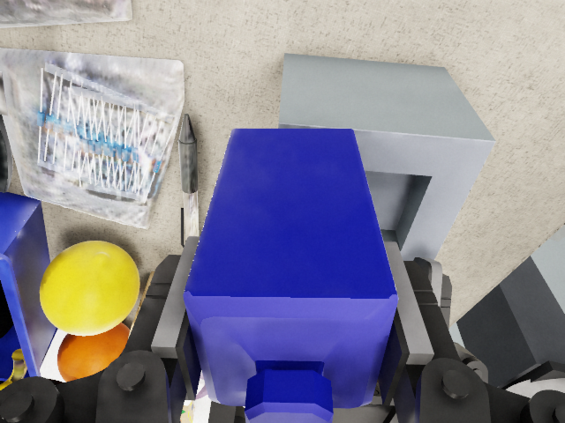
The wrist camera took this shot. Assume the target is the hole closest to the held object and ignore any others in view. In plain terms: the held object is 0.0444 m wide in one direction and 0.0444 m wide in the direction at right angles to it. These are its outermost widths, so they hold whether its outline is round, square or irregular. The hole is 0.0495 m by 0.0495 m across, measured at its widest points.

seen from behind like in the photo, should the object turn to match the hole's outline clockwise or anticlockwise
clockwise
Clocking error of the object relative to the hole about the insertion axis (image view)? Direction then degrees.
CCW 5 deg
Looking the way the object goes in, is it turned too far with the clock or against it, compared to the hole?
Against it
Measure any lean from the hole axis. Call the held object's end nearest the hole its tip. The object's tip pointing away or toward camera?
away
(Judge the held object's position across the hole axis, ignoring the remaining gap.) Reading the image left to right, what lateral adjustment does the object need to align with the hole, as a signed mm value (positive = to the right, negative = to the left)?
+29 mm
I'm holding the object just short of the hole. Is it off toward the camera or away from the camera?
It's off toward the camera.
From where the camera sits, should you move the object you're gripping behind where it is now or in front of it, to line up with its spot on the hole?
Behind
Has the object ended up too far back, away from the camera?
No
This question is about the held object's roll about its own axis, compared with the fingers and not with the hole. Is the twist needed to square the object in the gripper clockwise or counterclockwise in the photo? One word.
clockwise
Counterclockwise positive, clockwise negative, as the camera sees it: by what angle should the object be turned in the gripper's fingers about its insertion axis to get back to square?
-2°
